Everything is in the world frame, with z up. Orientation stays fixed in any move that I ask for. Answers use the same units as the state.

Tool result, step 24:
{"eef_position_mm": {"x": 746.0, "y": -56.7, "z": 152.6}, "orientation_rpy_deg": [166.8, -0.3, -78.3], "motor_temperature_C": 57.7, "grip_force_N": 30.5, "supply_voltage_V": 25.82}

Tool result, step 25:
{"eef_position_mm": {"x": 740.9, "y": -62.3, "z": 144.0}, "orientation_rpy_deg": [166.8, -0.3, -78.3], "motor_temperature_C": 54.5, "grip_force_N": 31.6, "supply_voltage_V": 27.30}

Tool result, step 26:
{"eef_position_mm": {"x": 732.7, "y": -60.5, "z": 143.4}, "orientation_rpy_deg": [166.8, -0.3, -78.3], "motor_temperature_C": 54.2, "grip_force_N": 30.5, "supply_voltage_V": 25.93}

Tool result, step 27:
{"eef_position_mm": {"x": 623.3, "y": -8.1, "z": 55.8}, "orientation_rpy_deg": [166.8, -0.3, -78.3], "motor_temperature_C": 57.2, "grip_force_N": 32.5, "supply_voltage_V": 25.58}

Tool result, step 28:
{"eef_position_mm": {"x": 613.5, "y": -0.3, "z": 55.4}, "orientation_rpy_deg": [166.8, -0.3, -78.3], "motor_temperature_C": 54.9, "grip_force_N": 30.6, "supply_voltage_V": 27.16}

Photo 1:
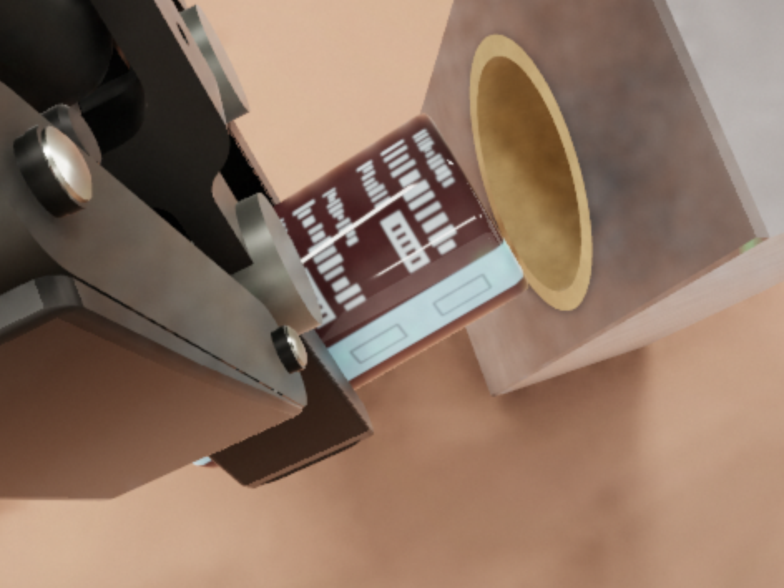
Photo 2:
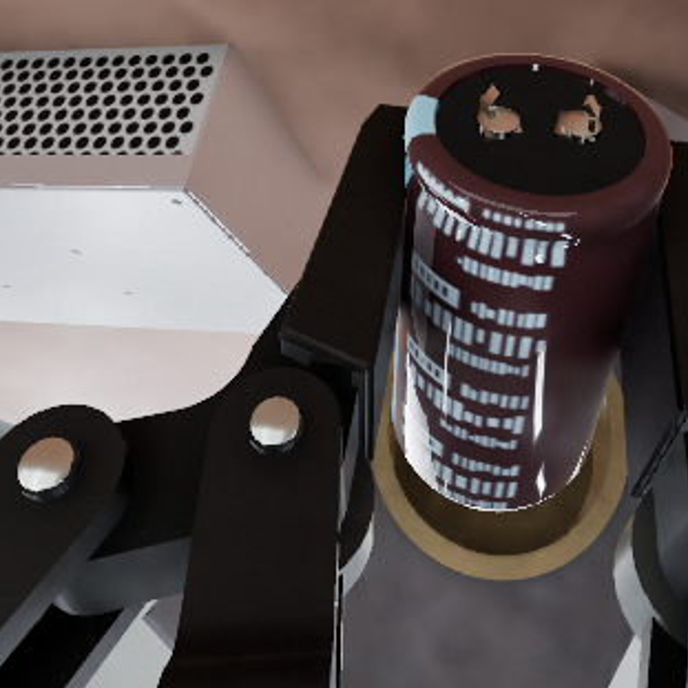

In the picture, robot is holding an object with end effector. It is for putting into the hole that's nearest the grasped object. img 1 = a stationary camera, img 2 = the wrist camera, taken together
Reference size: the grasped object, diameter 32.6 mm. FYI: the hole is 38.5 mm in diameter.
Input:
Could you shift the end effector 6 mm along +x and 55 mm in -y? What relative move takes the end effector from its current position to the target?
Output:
{"x": 6.0, "y": -55.0, "z": 0.0}

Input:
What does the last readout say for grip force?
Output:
30.6 N

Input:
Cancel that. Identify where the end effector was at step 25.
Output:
{"x": 740.9, "y": -62.3, "z": 144.0}
